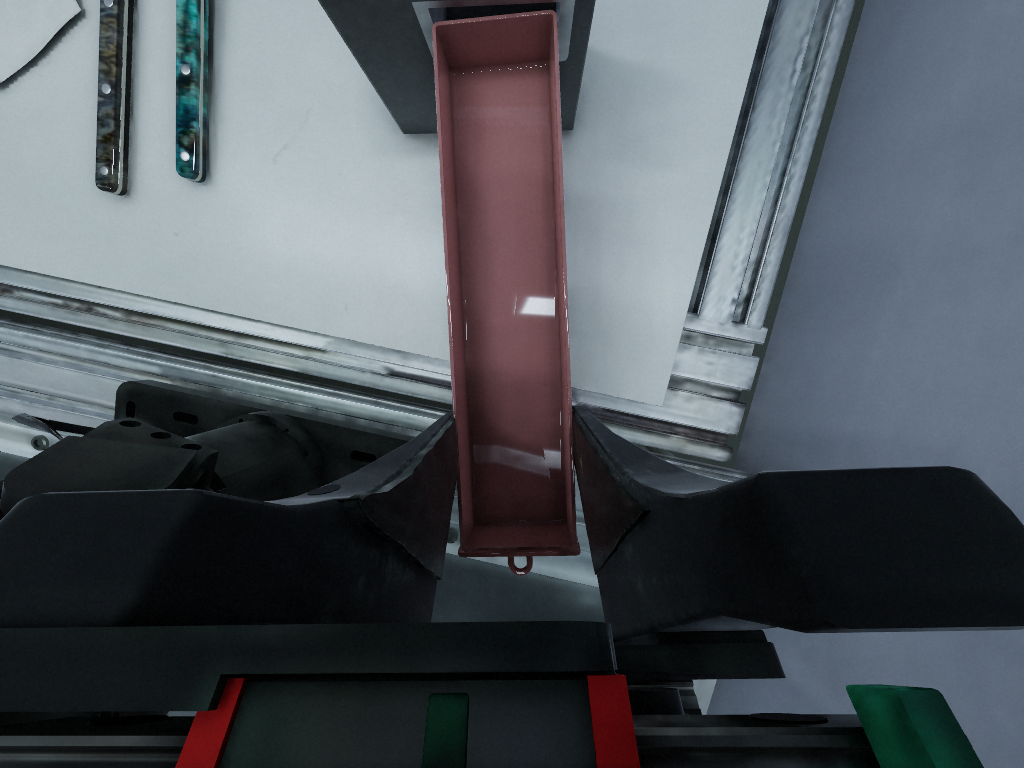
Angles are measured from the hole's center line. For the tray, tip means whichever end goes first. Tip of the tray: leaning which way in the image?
Left
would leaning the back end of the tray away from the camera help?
yes
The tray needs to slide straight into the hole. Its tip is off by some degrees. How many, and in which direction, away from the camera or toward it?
4 degrees, away from the camera.
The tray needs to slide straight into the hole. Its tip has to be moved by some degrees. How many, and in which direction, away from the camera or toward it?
4 degrees, toward the camera.
